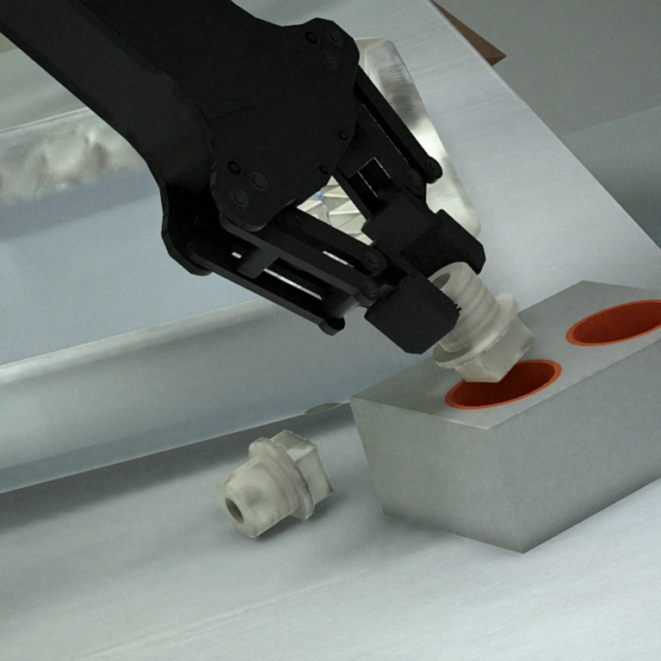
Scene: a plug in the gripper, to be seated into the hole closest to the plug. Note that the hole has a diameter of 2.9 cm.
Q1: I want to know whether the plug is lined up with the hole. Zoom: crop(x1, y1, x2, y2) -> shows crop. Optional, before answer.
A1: crop(360, 280, 610, 530)
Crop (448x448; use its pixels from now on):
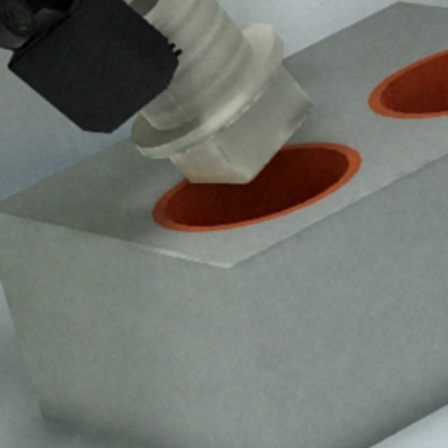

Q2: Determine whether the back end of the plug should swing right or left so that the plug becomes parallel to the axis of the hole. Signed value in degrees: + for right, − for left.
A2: 22

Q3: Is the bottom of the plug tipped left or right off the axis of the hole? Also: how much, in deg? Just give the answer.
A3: 22 deg right

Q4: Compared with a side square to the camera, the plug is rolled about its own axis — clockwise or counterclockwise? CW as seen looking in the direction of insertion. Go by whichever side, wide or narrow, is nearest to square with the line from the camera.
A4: counterclockwise

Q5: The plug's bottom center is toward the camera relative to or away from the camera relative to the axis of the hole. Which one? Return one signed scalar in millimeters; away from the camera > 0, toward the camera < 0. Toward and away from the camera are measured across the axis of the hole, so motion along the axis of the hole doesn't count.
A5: 0.7

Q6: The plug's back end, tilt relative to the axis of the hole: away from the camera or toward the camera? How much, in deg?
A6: 5 deg toward

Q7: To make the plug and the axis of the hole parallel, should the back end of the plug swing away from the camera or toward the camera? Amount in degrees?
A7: 5 deg away

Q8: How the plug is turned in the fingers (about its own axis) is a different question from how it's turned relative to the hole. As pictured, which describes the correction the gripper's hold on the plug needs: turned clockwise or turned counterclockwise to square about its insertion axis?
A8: It needs to be turned counterclockwise.

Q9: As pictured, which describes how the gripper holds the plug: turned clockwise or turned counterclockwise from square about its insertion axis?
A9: It's held turned clockwise from square.
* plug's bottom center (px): [254, 146]
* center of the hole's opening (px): [256, 186]
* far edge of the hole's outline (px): [248, 157]
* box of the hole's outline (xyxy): [163, 147, 349, 226]
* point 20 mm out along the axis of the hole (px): [221, 66]
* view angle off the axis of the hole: 71 deg
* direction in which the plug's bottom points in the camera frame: [0.62, 0.72, 0.31]
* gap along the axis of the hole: 6.0 mm
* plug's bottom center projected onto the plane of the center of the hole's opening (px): [264, 182]
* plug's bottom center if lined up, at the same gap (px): [246, 150]
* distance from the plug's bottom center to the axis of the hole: 1.6 mm
